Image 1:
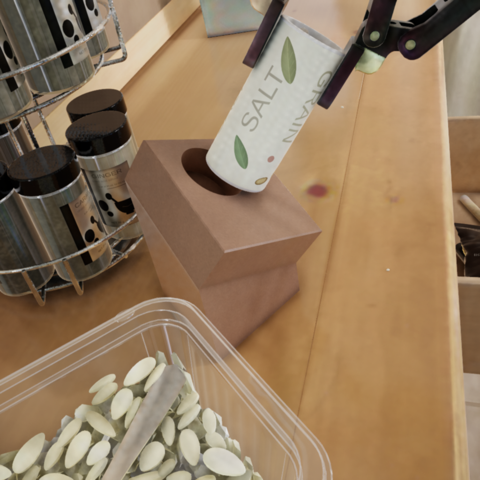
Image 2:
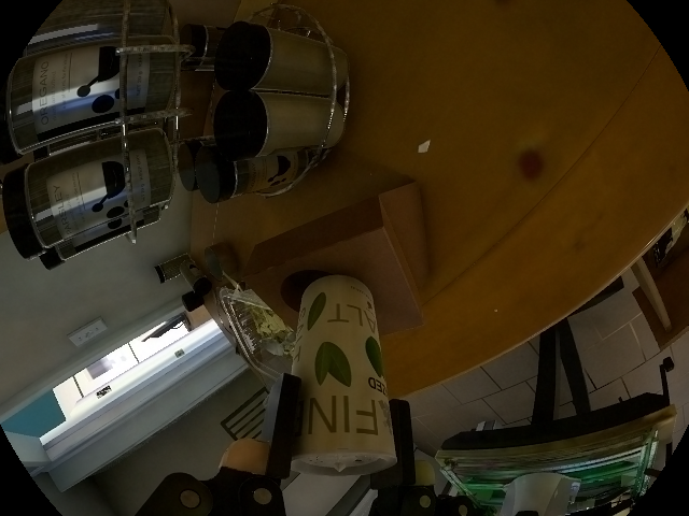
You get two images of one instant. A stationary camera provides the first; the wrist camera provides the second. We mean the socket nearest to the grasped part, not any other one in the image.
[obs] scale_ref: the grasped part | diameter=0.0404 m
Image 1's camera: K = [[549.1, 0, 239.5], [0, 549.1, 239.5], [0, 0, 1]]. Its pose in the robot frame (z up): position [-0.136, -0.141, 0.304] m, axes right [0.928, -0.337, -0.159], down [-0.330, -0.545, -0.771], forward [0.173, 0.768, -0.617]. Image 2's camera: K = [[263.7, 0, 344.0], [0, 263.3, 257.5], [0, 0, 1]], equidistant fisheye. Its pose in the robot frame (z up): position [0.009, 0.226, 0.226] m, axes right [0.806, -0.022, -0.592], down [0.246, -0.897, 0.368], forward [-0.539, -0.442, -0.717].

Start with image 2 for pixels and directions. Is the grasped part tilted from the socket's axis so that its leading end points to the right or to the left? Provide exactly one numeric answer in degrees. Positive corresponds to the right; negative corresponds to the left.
-2

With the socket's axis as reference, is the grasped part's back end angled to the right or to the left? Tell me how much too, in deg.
Right, 2 degrees

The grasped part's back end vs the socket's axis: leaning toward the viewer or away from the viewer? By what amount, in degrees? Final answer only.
Toward, 9 degrees

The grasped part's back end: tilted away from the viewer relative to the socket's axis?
No

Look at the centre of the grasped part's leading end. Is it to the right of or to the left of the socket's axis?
Right

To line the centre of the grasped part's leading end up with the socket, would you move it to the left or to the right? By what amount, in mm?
Left, 12.8 mm
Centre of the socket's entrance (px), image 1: [213, 171]
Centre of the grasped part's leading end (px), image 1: [234, 173]
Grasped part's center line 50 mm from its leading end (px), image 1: [275, 101]
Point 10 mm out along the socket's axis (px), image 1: [220, 158]
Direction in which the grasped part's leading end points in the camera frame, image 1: [-0.47, 0.76, 0.45]
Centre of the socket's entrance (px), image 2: [315, 295]
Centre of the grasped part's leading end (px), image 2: [337, 301]
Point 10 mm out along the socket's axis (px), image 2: [313, 309]
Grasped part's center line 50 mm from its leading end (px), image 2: [337, 376]
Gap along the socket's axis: 3.2 mm
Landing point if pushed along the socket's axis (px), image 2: [337, 297]
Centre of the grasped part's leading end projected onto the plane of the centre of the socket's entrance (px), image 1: [231, 177]

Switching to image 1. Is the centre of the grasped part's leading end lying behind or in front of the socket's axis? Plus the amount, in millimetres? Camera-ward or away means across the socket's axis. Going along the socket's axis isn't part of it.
Behind, 5.3 mm

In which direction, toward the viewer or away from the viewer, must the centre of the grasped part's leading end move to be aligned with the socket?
Toward
